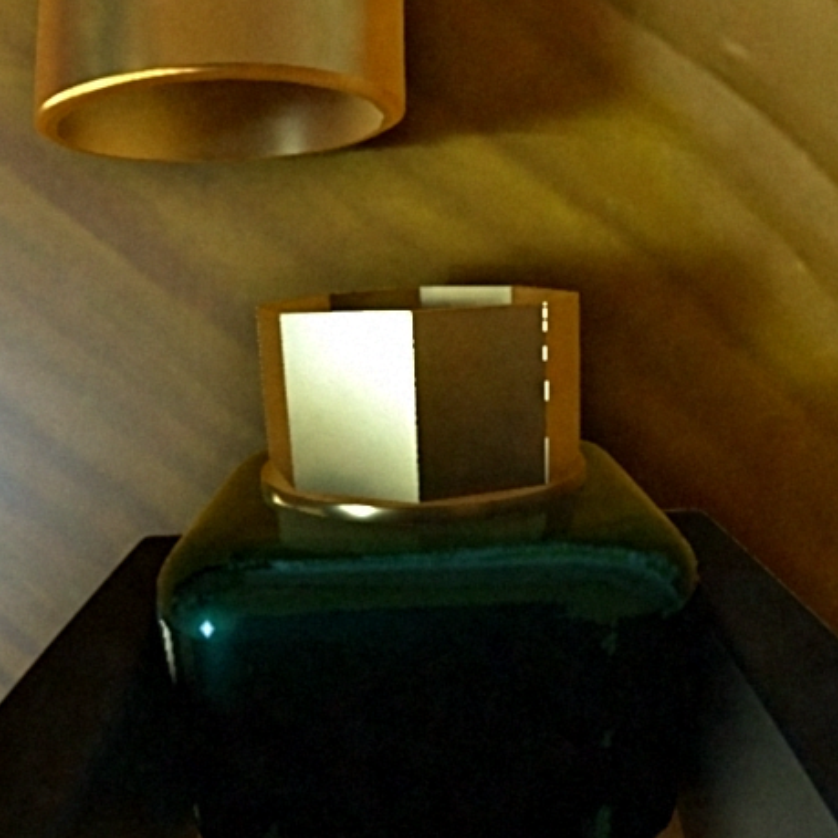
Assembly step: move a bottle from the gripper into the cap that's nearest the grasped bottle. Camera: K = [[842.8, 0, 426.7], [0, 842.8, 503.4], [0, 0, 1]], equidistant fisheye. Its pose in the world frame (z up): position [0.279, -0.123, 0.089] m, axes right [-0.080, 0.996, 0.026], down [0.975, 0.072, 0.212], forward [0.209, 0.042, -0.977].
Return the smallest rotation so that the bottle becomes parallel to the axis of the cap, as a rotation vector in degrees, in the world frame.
[1, -5, -1]
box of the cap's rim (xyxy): [56, 79, 380, 159]
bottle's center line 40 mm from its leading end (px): [431, 737]
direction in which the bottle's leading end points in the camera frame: [-0.03, -0.96, -0.29]
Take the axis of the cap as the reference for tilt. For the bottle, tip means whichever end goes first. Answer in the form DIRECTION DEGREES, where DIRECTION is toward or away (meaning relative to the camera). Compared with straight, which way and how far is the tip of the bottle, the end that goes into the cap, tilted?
toward 5
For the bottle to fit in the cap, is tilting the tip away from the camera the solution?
Yes
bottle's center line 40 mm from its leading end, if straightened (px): [426, 757]
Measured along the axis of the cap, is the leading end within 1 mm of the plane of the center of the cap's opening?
no
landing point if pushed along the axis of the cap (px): [412, 111]
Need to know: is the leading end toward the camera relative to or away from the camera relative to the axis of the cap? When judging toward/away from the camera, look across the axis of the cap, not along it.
toward
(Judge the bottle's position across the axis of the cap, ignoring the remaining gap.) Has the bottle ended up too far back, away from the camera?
No
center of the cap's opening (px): [219, 126]
